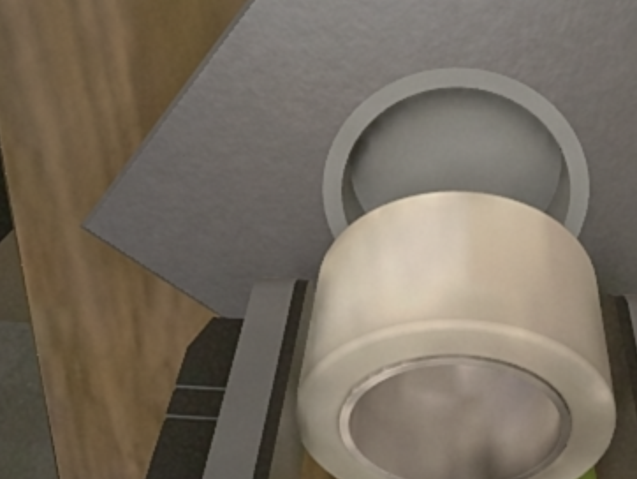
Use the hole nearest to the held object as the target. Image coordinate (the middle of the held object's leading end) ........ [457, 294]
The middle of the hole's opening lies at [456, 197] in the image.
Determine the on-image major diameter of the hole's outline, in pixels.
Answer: 229

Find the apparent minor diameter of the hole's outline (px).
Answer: 206

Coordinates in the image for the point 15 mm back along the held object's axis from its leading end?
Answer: [455, 378]

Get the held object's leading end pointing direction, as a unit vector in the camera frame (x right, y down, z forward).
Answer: [0.01, -0.67, 0.74]

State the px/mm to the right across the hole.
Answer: 5.6

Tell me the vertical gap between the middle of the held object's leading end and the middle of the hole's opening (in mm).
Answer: 33.4

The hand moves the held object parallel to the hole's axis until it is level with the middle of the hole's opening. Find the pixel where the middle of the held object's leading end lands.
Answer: [454, 193]

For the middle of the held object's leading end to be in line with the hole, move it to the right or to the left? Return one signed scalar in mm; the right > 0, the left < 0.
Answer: 0.2

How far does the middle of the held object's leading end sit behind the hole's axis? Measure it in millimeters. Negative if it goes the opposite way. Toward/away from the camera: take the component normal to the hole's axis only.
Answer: -0.6

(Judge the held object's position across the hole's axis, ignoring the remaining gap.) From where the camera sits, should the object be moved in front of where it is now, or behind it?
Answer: behind

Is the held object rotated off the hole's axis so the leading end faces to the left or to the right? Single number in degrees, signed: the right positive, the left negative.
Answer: 2

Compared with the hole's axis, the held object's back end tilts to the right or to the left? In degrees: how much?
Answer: 2 degrees left

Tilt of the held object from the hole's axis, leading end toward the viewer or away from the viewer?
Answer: toward

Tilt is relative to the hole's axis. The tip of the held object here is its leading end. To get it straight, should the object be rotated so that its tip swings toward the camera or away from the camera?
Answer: Away from the camera

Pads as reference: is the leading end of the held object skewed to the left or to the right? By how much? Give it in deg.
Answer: 0 degrees
